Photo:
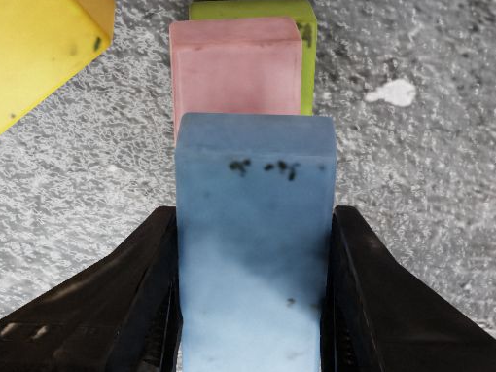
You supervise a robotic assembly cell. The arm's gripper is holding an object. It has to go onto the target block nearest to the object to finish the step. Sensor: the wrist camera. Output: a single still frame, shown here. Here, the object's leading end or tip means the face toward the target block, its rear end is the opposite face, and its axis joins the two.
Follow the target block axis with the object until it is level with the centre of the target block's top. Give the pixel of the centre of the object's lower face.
(238,161)
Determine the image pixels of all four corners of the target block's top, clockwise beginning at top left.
(170,45), (304,38), (295,259), (181,267)
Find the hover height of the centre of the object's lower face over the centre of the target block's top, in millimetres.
32.6 mm
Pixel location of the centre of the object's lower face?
(254,240)
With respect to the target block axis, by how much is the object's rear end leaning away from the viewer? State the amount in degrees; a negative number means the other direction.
0
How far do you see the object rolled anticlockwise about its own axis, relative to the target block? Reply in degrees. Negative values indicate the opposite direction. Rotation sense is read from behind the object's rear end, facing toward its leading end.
-1
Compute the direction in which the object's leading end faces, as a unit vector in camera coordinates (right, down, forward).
[0.08, -0.58, 0.81]
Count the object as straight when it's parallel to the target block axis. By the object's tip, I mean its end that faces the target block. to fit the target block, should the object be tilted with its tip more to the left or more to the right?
left
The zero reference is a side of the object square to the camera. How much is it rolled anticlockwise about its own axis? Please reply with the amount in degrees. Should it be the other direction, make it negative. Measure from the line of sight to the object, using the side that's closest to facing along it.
1
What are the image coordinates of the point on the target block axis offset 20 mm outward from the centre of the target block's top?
(247,207)
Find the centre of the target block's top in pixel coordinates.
(238,161)
